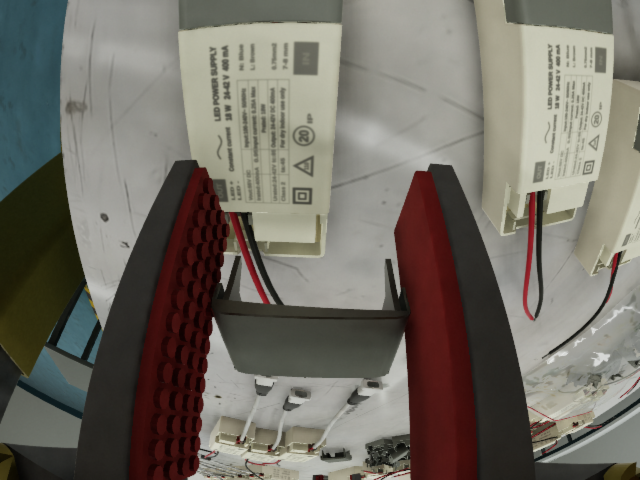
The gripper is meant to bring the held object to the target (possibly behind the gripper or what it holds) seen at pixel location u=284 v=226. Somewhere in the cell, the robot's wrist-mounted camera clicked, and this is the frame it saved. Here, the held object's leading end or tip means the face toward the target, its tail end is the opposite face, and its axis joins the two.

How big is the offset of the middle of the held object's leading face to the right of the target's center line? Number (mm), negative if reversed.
+9.4
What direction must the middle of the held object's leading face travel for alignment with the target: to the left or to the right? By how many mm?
9.4 mm left
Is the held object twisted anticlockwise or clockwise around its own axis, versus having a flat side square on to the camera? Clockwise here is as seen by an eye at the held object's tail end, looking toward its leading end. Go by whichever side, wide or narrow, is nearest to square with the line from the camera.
anticlockwise
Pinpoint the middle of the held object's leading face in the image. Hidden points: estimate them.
[312, 290]
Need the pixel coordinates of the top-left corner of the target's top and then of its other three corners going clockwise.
[251, 209], [316, 210], [315, 243], [255, 241]
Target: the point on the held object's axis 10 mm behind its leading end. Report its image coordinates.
[311, 322]
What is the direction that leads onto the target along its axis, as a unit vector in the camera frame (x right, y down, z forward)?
[0.00, -0.63, 0.78]
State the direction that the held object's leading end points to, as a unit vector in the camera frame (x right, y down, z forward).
[0.02, -0.61, 0.79]
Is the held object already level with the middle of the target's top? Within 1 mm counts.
no
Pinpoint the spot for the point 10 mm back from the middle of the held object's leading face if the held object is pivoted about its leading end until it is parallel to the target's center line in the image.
[312, 323]
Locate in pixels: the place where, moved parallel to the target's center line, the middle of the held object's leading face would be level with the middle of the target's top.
[314, 227]
